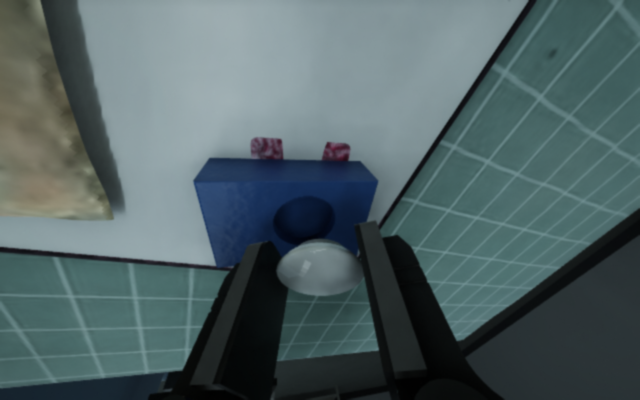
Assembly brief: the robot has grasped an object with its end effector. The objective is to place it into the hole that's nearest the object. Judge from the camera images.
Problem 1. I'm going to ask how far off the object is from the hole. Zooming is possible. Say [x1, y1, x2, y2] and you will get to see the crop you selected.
[210, 140, 410, 340]
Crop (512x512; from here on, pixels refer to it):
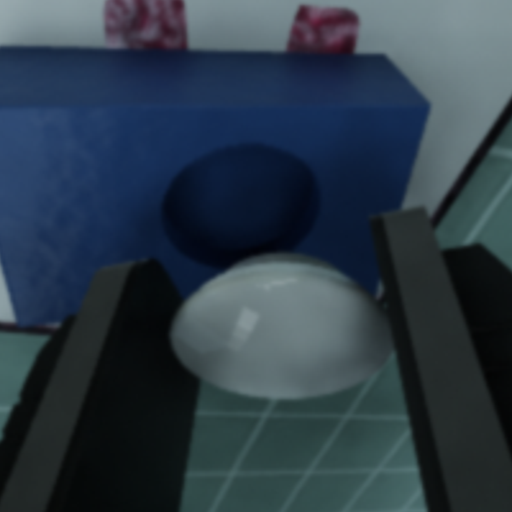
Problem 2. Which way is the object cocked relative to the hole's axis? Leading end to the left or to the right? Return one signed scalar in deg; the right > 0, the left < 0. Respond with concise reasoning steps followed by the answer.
Leading end at (283, 296)
10 mm back along its center line: (282, 363)
If it were straight, that would be at (298, 358)
The difference has a component of 16.9 px to the left
At about 7.94 px/mm, that's 16.9 / 7.94 = 2.1 mm
Its tail end leans asin(2.1 / 10) = 12° that way, so its leading end points to the right
Answer: 12
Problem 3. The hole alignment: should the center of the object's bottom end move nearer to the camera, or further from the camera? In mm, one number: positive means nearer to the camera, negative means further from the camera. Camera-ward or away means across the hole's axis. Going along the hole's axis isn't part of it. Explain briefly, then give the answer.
Leading end at (283, 296), hole at (243, 211)
Gap along the axis ≈ 34.8 mm
Pushed straight in, it lands at (249, 160)
Its miss has a component of 48.9 px nearer to the camera
Scale that way ≈ 3.87 px/mm
Offset = 48.9 / 3.87 = 12.6 mm
Answer: -12.6
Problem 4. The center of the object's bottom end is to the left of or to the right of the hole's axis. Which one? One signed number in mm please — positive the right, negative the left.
3.6
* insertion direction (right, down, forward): [-0.19, -0.55, 0.82]
